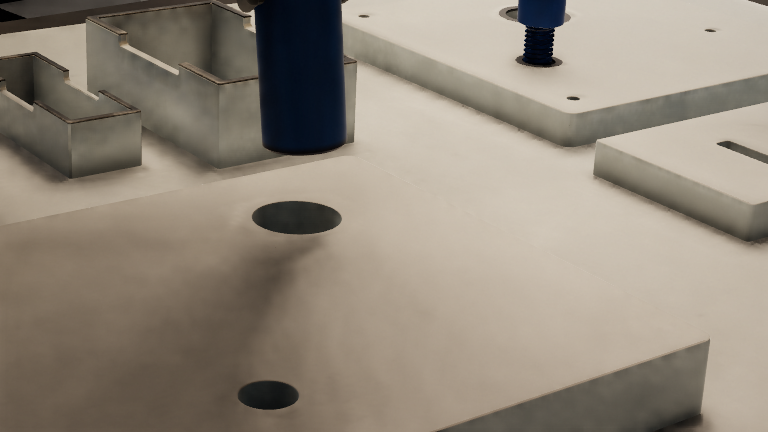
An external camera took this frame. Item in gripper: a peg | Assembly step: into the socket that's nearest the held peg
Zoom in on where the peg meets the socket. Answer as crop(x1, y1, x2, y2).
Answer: crop(80, 0, 470, 390)
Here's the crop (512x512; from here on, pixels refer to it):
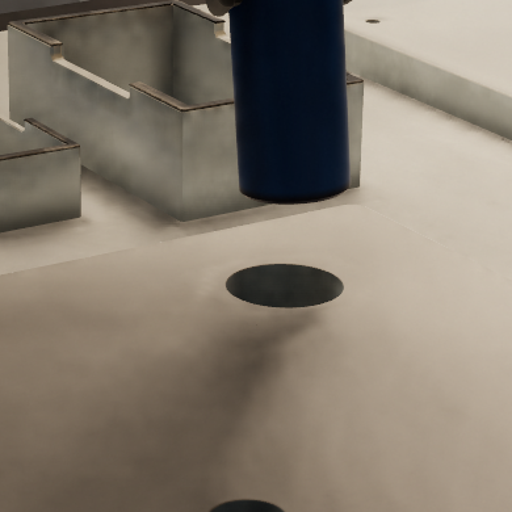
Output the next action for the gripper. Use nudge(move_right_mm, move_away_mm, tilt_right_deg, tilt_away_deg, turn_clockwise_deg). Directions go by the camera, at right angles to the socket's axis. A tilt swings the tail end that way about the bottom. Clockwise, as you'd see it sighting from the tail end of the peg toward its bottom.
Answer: nudge(-1.1, 5.1, 4, -3, 0)
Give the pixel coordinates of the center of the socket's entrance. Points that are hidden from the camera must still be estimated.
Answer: (284, 284)
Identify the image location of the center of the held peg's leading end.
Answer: (295, 189)
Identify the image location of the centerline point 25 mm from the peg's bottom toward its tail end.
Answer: (286, 16)
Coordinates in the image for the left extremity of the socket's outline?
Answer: (225, 283)
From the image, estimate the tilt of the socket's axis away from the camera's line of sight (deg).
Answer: 68°
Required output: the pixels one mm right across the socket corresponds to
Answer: 6.8
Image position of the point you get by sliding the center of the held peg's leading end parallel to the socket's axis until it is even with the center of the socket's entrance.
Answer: (292, 297)
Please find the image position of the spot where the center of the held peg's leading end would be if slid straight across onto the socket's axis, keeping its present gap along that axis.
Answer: (287, 177)
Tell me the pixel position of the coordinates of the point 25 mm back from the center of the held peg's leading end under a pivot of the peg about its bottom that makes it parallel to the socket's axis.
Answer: (300, 18)
